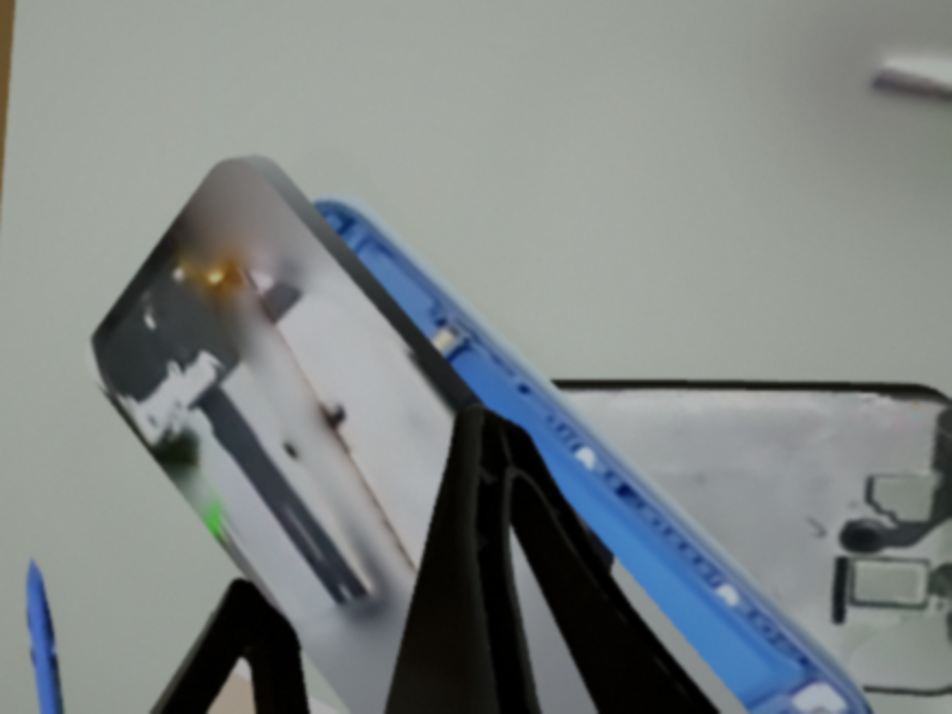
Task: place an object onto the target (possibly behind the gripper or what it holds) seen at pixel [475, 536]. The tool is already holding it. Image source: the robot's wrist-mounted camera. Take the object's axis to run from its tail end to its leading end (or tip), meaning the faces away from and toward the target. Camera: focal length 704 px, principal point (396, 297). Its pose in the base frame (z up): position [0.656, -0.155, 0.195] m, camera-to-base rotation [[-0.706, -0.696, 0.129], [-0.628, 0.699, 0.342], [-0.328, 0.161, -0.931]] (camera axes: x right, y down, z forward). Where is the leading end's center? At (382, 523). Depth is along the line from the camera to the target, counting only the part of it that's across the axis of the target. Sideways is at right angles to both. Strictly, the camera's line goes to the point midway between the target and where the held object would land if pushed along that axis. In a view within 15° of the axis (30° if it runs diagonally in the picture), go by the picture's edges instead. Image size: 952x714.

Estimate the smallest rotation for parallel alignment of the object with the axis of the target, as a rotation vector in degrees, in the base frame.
[9, 1, 0]
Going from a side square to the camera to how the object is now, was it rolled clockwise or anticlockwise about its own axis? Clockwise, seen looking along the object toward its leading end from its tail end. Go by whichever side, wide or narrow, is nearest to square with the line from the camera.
Clockwise
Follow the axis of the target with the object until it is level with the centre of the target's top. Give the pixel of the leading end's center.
(423, 468)
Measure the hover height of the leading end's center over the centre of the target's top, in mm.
29.8
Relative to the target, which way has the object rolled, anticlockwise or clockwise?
Clockwise
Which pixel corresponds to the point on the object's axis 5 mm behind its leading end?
(371, 537)
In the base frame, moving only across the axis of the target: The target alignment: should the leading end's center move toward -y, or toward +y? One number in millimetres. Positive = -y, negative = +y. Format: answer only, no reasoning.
-3.0
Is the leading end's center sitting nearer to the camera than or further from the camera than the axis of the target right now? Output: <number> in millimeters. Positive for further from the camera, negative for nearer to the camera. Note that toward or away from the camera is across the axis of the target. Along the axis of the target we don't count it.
-7.9
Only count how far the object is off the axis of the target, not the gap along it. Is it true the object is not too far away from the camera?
Yes
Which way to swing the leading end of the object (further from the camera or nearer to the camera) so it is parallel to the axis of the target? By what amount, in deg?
9° further
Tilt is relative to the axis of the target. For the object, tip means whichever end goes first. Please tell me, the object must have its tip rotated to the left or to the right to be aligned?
To the left.
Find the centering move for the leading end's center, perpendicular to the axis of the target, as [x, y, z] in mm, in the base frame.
[-20.4, 3.0, 0.0]
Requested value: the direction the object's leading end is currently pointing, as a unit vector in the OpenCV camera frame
[0.42, -0.28, 0.87]
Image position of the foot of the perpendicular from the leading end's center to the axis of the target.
(442, 605)
